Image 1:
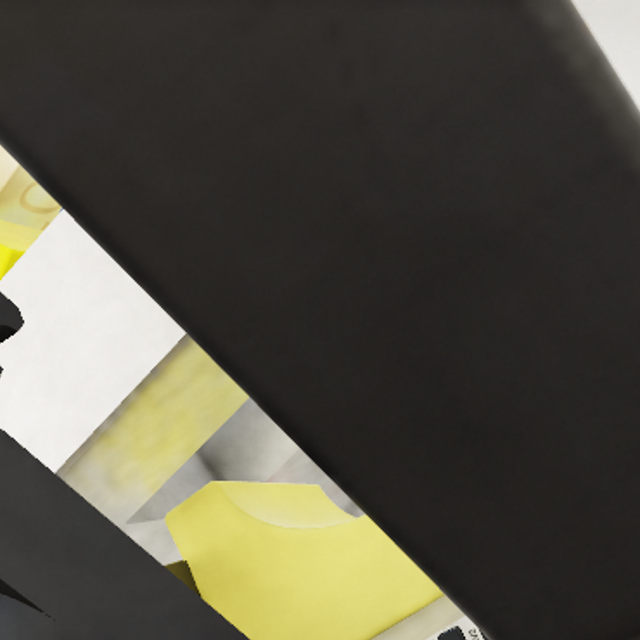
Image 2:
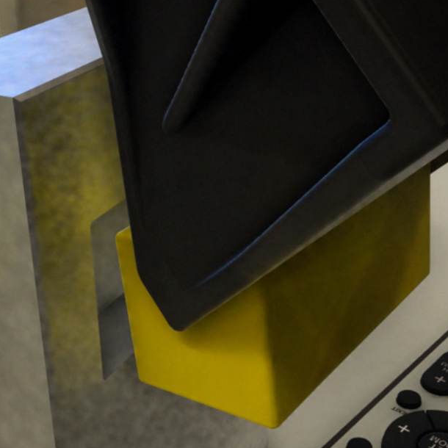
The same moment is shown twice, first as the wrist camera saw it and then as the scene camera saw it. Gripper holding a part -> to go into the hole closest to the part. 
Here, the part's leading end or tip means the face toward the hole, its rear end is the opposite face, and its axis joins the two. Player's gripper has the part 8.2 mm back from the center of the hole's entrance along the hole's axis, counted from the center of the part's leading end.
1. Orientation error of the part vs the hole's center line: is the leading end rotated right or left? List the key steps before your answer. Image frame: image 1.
Leading end at (372, 410)
10 mm back along its center line: (404, 471)
If it were straight, that would be at (416, 463)
The difference has a component of 14.4 px left
At about 7.19 px/mm, that's 14.4 / 7.19 = 2.0 mm
Its rear end leans asin(2.0 / 10) = 12° that way, so its leading end points right
Answer: Right

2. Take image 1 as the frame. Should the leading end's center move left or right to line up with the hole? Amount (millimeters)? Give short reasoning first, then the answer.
Leading end at (372, 410), hole at (324, 376)
Gap along the axis ≈ 8.2 mm
Pushed straight in, it lands at (337, 368)
Its miss has a component of 15.3 px right
Scale that way ≈ 6.98 px/mm
Offset = 15.3 / 6.98 = 2.2 mm
Answer: 2.2 mm left

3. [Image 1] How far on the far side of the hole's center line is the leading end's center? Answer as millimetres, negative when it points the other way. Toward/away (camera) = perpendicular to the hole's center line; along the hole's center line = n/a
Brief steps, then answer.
Image 1: leading end at (372, 410), hole at (324, 376)
Image 2: leading end at (225, 241), hole at (184, 231)
Let g be the gap along the axis, d the offset away from image 1's camera, and s the offset to the right in image 1
s ≈ 2.2 mm
In image 1 it looks 8.0 mm out along the axis: 0.95 g + 0.31 d = 8.0
In image 2 it looks 0.2 mm across the axis (down is positive): 0.97 d - 0.23 s = 0.2
Solving: g = 8.2 mm, d = 0.7 mm
Answer: 0.7

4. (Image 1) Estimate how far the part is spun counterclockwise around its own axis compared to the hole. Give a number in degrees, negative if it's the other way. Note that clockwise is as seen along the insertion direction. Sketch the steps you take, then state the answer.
Across its leading end, its midline runs from (220, 513) to (541, 294)
Matched to the hole, that would run from (218, 513) to (543, 295)
So it's rolled about 1° counterclockwise
Answer: 1
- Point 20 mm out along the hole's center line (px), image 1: (411, 482)
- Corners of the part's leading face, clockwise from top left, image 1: (159, 514), (501, 275), (575, 310), (273, 513)
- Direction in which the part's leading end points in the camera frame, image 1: [-0.45, -0.83, 0.33]
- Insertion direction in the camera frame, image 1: [-0.62, -0.73, 0.29]
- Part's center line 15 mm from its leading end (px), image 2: (289, 257)
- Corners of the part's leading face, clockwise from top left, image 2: (110, 234), (301, 123), (309, 247), (136, 381)
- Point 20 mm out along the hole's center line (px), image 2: (277, 252)
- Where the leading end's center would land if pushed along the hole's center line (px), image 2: (189, 233)
